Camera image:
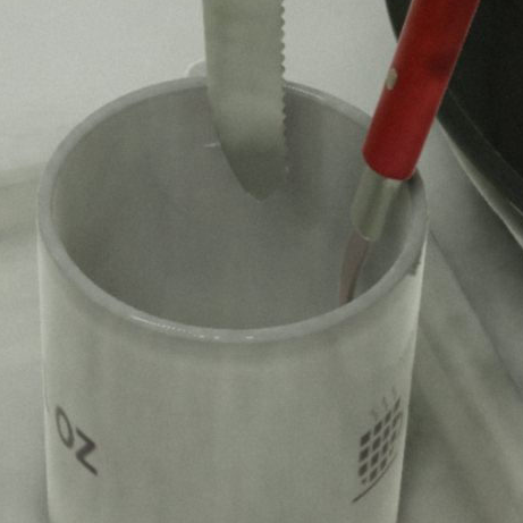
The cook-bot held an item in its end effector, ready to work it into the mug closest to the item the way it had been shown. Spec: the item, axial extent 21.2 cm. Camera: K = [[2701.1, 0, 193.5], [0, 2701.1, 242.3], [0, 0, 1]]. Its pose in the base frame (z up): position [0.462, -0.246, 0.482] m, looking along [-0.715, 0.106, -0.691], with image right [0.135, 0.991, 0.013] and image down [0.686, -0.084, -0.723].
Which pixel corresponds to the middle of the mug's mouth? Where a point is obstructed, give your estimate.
(232, 198)
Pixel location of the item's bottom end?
(262, 199)
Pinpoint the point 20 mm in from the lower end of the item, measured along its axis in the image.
(259, 121)
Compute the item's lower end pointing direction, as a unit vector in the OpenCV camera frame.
[0.04, 0.78, 0.62]
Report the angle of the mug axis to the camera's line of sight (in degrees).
47
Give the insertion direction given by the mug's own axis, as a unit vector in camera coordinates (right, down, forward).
[-0.01, 0.72, 0.69]
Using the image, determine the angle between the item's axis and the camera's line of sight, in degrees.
53
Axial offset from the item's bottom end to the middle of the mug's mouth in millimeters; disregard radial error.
2.5 mm
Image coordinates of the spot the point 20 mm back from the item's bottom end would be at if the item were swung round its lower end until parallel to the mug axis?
(265, 127)
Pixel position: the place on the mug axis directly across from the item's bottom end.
(233, 189)
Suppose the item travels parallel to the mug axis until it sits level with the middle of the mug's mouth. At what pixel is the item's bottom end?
(261, 208)
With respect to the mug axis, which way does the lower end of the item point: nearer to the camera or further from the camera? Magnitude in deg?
5° nearer
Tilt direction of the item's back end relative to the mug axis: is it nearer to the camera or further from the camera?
Further
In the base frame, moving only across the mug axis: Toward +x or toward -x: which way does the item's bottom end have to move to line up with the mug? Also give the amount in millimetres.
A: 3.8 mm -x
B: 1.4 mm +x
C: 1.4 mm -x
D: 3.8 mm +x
A
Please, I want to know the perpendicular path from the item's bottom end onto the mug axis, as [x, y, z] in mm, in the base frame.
[-3.8, -5.5, 0.0]
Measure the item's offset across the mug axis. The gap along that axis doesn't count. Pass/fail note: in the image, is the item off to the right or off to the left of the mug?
Off to the right
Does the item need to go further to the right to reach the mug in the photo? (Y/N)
N
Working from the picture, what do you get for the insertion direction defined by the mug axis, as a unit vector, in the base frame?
[0.00, 0.00, -1.00]
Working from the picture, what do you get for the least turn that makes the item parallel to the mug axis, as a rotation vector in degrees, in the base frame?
[-2, 6, 0]
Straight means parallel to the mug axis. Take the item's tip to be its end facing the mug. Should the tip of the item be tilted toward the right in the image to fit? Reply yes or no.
no
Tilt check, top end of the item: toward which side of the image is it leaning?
Left
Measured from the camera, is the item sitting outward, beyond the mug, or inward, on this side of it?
Inward
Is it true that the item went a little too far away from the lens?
No
